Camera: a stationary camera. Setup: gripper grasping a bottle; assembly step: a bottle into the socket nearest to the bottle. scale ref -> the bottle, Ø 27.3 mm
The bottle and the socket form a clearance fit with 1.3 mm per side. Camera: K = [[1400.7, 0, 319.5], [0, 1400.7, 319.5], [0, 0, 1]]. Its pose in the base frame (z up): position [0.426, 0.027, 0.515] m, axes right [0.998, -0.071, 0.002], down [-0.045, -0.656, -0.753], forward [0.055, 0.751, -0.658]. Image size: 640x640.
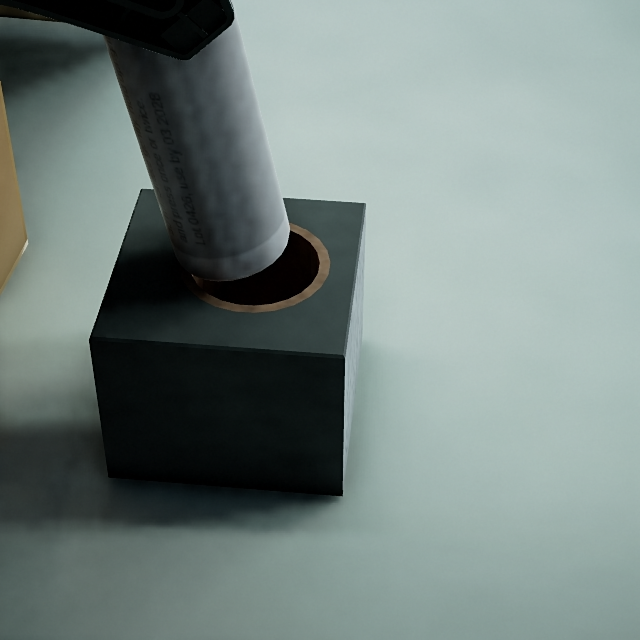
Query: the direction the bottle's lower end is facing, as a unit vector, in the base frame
[0.18, 0.01, -0.98]

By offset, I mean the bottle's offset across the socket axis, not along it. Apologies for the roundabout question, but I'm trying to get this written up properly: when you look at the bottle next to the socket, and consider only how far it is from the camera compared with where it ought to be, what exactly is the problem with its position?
It's too far from the camera

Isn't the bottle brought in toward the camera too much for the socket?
No

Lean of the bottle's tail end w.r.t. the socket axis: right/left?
left

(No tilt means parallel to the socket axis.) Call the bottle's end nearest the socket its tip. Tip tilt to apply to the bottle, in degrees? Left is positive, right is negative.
+11°

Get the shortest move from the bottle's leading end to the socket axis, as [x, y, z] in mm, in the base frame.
[4.6, -4.0, 0.0]

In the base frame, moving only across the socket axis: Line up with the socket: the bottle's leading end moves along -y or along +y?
-y

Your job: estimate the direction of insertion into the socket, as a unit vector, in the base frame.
[0.00, 0.00, -1.00]

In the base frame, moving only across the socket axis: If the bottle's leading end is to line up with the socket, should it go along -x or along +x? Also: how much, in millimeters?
4.6 mm +x

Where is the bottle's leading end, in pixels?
[234, 246]

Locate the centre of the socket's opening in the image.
[255, 263]

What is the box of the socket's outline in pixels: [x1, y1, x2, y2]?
[190, 224, 319, 305]

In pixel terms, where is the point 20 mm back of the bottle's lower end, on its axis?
[214, 178]

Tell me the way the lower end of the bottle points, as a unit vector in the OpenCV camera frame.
[0.18, 0.72, 0.67]

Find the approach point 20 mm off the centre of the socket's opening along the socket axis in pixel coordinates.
[252, 193]

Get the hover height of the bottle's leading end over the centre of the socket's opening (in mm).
2.2

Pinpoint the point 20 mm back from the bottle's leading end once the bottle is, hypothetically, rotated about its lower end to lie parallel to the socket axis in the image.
[231, 176]

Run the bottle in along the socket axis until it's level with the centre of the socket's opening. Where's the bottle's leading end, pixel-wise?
[234, 253]
